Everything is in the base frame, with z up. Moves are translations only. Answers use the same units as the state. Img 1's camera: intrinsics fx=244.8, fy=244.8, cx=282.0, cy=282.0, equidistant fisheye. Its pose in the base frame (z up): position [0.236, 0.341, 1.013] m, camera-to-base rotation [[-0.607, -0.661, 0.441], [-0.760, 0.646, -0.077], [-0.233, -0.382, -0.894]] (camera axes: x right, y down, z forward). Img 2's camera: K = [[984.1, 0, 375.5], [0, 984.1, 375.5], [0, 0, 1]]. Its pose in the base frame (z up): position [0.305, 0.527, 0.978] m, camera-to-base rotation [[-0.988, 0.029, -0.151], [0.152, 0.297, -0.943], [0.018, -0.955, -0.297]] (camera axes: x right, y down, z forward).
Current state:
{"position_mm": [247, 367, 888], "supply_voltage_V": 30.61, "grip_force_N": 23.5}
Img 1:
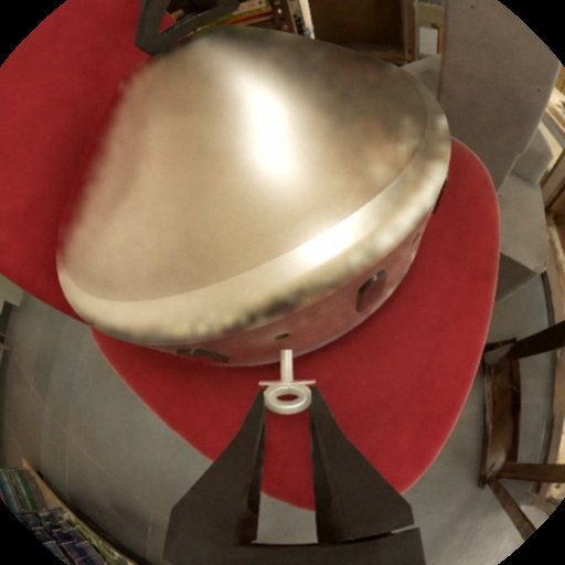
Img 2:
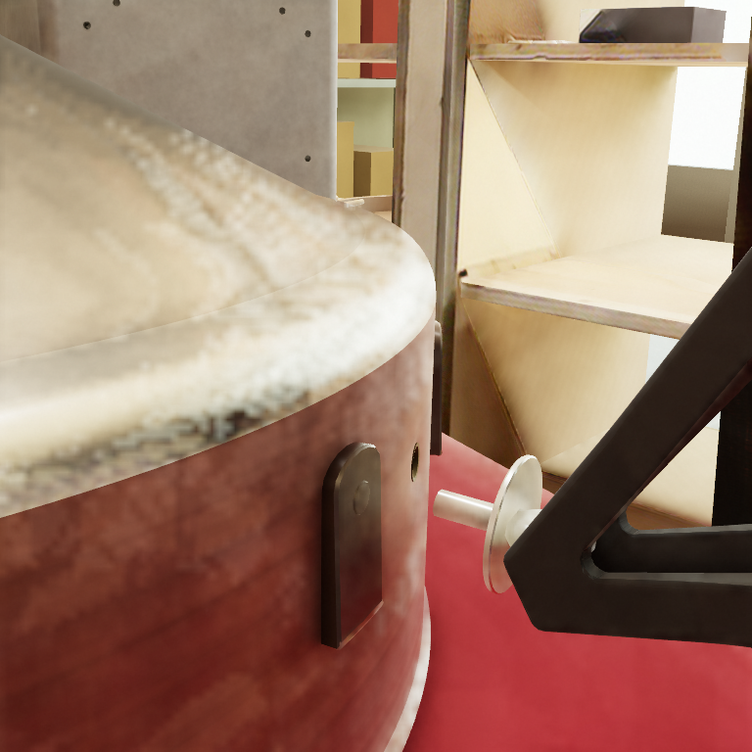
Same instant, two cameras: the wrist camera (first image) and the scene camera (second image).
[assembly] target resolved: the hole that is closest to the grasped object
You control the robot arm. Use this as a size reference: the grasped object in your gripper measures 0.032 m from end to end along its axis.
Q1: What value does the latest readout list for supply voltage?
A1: 30.61 V
